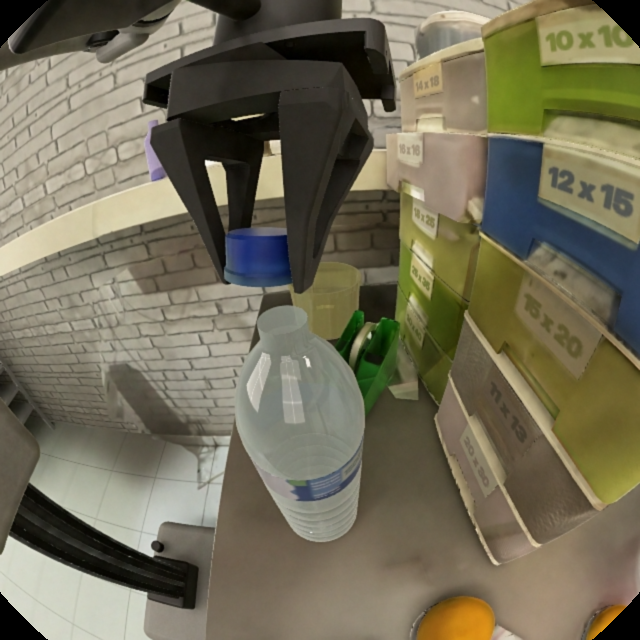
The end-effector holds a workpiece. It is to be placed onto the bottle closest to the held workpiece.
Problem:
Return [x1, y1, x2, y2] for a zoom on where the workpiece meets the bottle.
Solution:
[190, 200, 370, 380]
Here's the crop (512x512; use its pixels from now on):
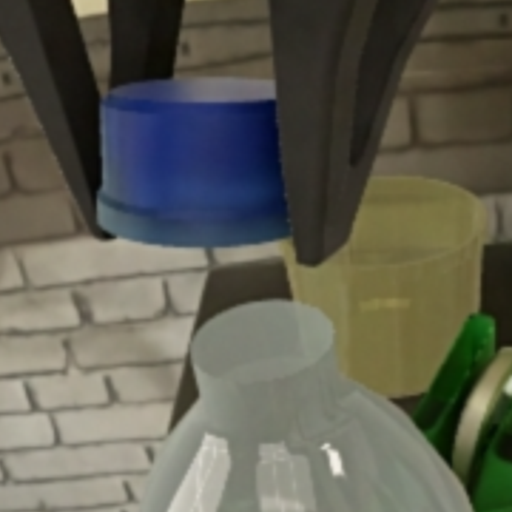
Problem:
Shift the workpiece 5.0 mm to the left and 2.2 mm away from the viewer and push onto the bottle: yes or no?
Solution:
No. That move goes the wrong way. Tilt the workpiece's top 9 deg to the left and 8 deg toward the viewer, pivoting on its leading end. Shift the workpiece 5.0 mm to the right and 2.2 mm away from the viewer. Then push it straight on.
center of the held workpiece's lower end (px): (209, 213)
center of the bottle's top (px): (261, 338)
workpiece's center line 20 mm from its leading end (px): (209, 88)
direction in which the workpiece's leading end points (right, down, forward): [-0.06, 0.91, 0.41]
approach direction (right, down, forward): [0.07, 0.82, 0.56]
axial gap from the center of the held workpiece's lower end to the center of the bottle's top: 26.5 mm
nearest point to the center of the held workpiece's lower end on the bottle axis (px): (238, 202)
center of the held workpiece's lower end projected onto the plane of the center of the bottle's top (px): (235, 350)
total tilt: 12 deg
